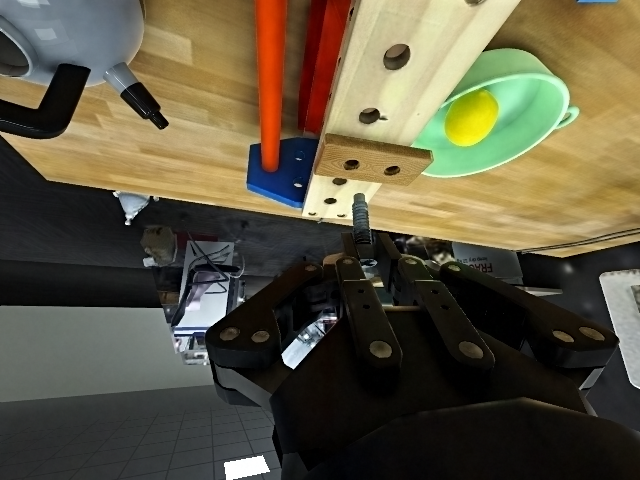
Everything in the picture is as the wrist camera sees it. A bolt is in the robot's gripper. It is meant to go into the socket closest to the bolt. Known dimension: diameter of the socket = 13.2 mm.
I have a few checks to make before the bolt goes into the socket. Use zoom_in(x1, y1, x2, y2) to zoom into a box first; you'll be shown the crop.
zoom_in(290, 110, 430, 250)
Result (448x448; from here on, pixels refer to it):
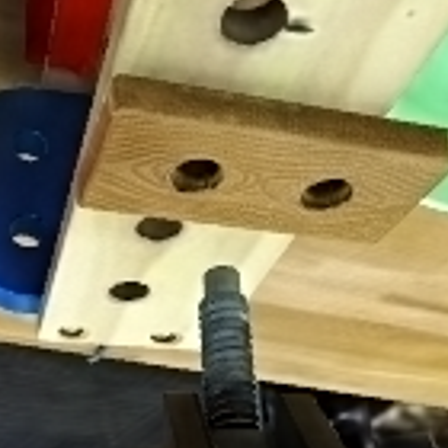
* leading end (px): (221, 275)
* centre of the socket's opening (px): (197, 176)
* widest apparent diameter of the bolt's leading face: 37 px
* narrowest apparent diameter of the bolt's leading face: 21 px
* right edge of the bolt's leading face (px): (239, 273)
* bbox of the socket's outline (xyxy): [170, 160, 223, 192]
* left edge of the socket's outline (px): (170, 179)
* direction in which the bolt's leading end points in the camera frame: [0.00, -0.91, 0.42]
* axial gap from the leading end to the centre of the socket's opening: 33.1 mm
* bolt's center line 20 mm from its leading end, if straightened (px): (227, 355)
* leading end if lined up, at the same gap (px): (205, 294)
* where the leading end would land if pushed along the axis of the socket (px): (211, 153)
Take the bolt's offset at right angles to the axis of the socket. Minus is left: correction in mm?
-4.0 mm
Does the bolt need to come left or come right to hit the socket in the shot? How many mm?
Left, 4.0 mm
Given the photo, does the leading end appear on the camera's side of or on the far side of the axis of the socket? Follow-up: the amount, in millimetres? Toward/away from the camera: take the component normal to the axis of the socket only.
8.5 mm to the camera's side
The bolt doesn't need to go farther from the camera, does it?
Yes, it does.
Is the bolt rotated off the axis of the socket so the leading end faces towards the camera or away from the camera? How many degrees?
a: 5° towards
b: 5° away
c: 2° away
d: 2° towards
b
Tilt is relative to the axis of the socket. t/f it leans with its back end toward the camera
true
